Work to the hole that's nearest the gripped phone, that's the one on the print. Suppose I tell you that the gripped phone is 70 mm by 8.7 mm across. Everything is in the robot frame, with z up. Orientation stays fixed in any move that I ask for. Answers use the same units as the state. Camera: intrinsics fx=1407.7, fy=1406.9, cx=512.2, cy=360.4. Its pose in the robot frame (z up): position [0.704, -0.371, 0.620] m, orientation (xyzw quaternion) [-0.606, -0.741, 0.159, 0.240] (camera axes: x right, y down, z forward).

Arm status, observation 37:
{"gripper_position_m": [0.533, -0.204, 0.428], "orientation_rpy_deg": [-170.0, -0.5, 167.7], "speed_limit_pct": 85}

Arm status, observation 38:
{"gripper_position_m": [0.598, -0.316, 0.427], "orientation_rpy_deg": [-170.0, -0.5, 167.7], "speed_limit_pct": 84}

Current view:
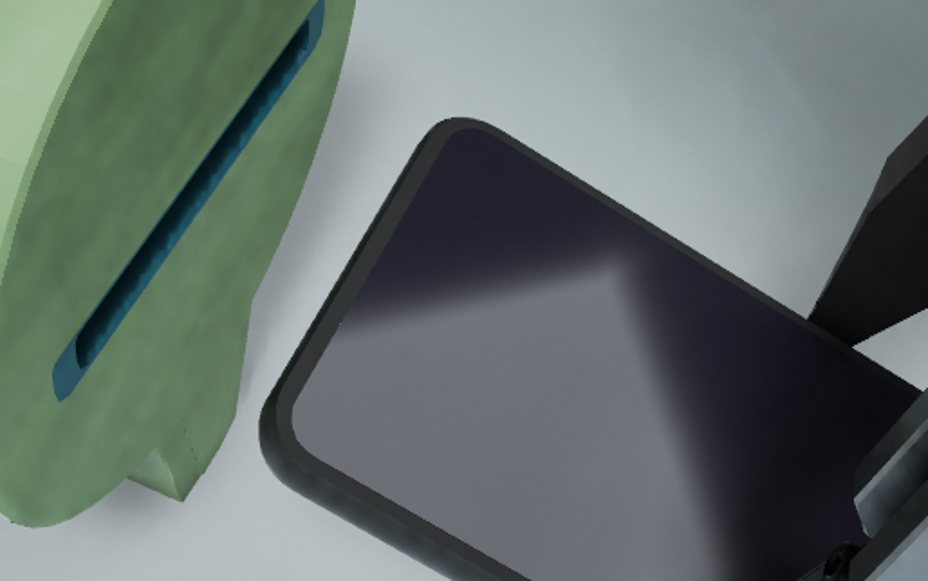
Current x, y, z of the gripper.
[0.598, -0.316, 0.427]
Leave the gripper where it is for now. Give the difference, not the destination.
[0.000, 0.000, 0.000]
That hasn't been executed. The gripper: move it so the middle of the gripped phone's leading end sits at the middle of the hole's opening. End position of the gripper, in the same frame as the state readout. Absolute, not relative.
[0.589, -0.340, 0.427]
